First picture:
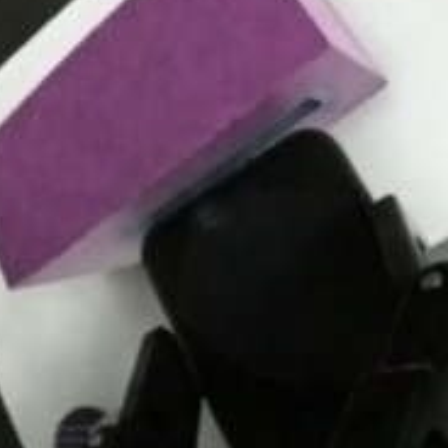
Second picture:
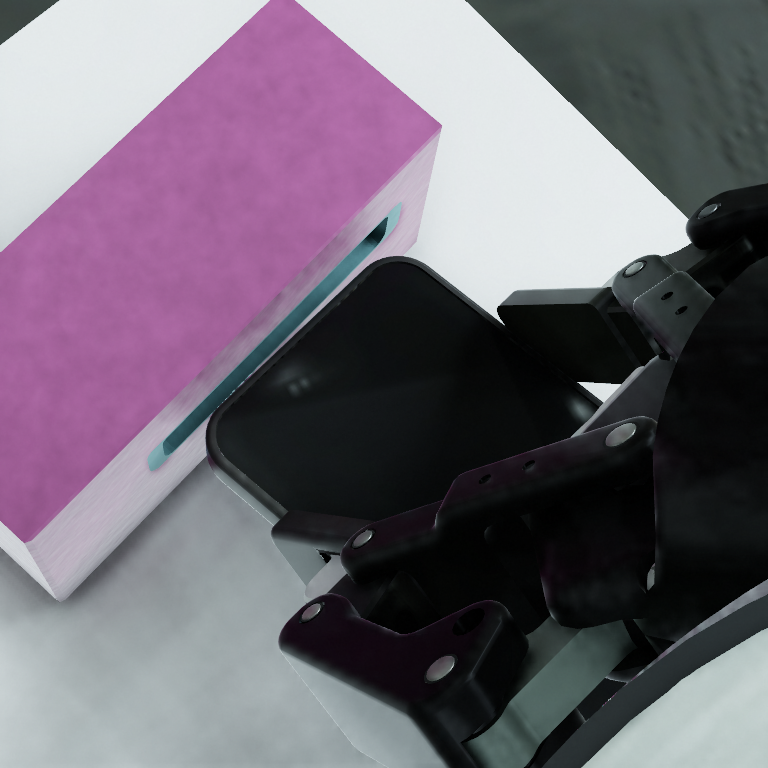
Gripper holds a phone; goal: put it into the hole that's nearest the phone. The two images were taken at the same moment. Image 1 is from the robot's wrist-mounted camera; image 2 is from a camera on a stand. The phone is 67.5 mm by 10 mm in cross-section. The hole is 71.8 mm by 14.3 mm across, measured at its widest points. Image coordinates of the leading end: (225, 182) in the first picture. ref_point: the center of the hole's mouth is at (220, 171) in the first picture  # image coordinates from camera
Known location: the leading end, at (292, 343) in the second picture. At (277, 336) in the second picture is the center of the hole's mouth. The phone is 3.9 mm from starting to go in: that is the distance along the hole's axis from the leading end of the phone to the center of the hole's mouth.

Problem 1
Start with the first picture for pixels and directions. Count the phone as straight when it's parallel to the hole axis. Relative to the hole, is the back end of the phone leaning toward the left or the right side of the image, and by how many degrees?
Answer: Toward the left side, 2 degrees

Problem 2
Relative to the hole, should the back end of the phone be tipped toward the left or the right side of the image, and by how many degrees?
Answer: Toward the right side, 2 degrees

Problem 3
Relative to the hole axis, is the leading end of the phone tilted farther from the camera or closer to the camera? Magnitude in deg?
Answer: 6° farther

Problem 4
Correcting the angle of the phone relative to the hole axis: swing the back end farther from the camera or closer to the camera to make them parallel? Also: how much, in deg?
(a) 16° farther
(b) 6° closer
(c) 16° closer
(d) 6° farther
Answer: d

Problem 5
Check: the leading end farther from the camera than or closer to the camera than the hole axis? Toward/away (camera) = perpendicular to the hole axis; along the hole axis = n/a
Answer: closer

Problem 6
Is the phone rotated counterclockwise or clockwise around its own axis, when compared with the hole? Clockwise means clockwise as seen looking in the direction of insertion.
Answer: clockwise

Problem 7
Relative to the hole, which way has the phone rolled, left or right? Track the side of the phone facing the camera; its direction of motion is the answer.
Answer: right
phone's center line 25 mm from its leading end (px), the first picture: (264, 257)
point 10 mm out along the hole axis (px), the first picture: (236, 201)
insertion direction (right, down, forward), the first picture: [-0.48, -0.81, 0.33]
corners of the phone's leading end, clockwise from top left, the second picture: (201, 420), (380, 250), (377, 272), (202, 439)
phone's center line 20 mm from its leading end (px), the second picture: (361, 399)
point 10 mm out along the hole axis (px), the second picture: (311, 365)
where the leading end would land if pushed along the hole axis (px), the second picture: (279, 331)
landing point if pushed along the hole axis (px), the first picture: (219, 170)

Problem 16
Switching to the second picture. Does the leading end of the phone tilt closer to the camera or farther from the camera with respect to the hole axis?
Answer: farther

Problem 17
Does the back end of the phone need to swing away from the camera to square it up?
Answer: Yes
